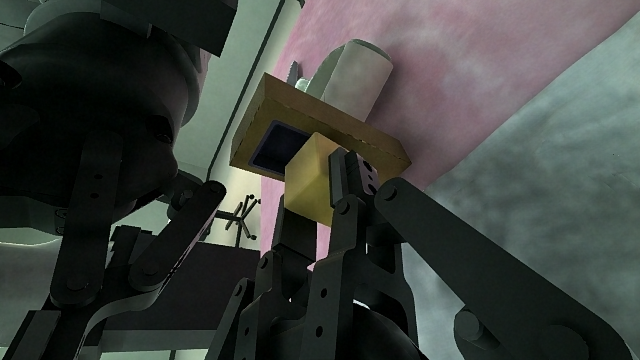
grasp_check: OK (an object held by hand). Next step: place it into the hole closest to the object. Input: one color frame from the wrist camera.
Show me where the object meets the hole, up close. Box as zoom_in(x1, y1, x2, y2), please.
zoom_in(210, 50, 470, 310)
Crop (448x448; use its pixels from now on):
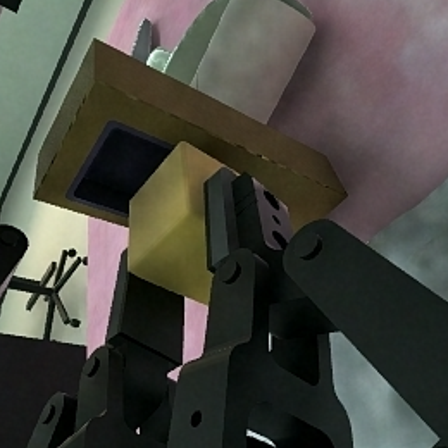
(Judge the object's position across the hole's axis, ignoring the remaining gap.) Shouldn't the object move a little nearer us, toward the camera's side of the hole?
Yes
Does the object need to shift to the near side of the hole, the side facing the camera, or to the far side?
near
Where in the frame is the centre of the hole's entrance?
(136, 179)
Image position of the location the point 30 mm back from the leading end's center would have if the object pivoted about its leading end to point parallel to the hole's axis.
(207, 261)
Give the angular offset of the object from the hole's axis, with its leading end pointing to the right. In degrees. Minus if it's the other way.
+5.1
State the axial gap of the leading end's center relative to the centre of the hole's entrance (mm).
6.2 mm
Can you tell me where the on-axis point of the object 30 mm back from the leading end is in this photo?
(198, 257)
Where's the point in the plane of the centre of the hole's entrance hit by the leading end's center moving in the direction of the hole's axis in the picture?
(190, 180)
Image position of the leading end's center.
(192, 192)
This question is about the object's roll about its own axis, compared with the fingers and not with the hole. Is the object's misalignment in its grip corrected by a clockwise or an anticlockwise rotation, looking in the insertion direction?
Clockwise
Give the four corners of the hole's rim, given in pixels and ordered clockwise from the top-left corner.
(112, 125), (202, 163), (155, 222), (71, 196)
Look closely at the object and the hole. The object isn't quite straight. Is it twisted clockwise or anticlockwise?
clockwise
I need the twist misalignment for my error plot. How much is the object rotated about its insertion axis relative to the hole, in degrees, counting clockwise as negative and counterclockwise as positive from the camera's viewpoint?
-4.3°
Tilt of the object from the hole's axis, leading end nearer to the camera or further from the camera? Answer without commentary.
further
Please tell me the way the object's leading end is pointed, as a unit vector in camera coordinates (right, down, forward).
[-0.05, -0.69, 0.72]
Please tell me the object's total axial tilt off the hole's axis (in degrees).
6.5 degrees
